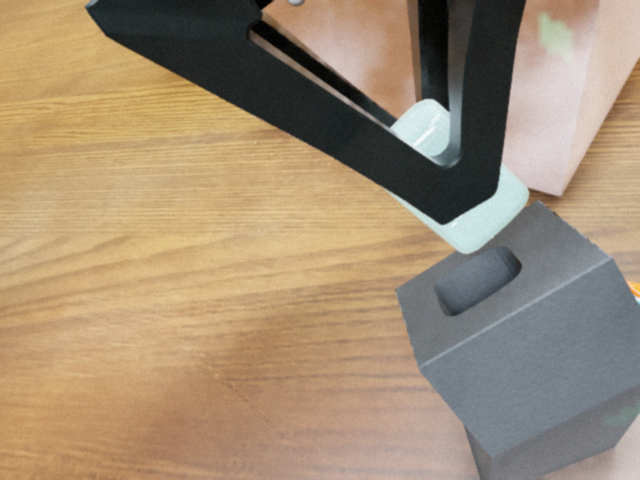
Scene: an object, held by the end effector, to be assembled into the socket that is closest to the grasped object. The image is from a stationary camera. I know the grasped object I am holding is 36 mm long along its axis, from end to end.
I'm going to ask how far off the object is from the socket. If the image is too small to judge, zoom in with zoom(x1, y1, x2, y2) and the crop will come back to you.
zoom(280, 50, 640, 410)
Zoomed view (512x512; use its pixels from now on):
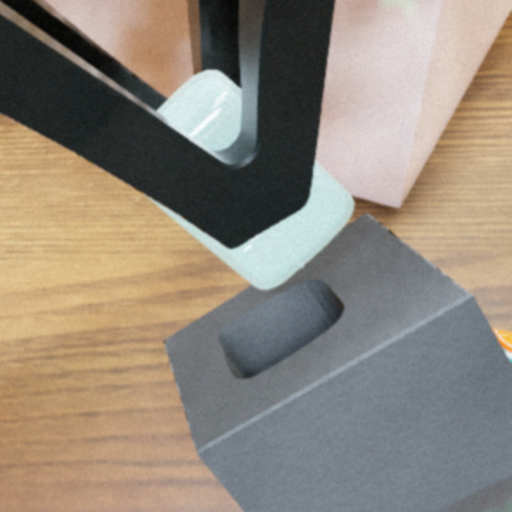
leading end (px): x=300, y=238
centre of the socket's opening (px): x=278, y=325
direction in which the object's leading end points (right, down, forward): [0.74, 0.51, 0.44]
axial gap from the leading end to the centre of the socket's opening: 12 mm
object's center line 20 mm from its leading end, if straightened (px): x=244, y=151
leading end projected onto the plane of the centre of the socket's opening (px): x=331, y=286

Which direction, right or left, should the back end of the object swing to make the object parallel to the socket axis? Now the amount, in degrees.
right, 11°

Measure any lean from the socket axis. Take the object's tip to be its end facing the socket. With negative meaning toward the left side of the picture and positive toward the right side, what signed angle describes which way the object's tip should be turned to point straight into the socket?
-11°

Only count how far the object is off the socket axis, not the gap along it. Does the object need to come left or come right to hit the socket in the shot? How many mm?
Left, 12 mm

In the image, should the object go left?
Yes

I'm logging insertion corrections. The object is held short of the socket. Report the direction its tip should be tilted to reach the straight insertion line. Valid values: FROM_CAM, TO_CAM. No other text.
TO_CAM

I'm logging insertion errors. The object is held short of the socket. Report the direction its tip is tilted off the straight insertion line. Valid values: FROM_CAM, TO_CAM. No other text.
FROM_CAM

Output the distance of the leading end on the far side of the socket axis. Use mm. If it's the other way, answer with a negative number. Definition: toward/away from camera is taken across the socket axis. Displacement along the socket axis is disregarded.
+2
